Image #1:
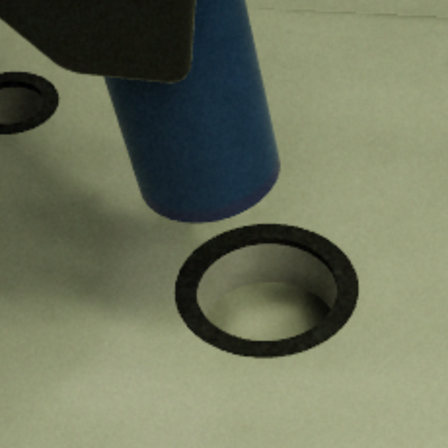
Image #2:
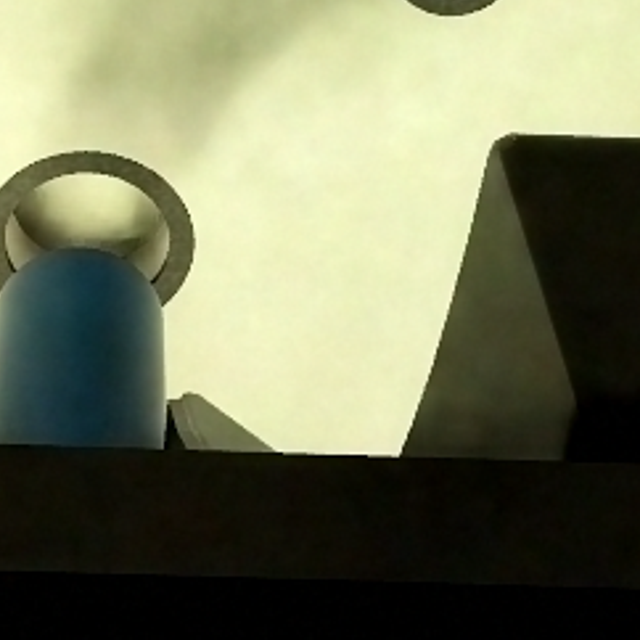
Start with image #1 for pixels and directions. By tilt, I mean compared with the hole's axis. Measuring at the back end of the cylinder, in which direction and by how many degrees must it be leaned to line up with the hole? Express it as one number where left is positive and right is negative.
-8°

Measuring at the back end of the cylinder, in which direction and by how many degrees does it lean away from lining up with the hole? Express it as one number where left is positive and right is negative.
+8°

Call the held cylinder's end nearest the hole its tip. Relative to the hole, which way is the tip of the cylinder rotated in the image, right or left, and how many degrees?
Right, 8 degrees

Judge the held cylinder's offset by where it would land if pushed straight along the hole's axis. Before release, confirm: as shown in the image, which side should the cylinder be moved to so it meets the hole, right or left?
Right

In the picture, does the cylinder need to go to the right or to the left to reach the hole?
It needs to go to the right.
